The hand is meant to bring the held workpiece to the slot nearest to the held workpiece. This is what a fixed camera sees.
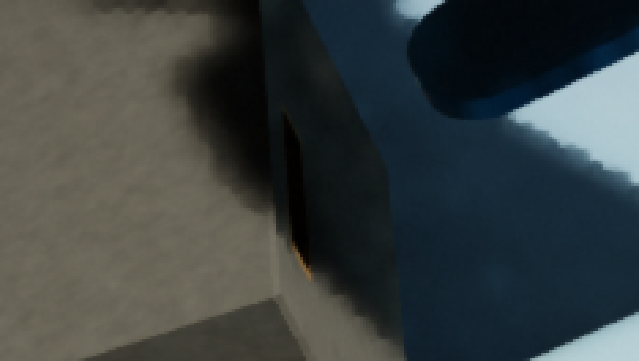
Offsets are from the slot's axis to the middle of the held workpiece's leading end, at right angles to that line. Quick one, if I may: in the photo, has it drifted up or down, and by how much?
Up, 5.4 mm
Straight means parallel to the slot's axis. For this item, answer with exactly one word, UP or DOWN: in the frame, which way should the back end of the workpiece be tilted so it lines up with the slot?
DOWN
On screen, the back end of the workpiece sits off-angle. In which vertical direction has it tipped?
Up
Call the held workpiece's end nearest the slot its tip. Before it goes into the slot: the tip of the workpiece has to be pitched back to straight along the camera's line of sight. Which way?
Away from the lens
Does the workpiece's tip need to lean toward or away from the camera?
It needs to lean away from the camera.
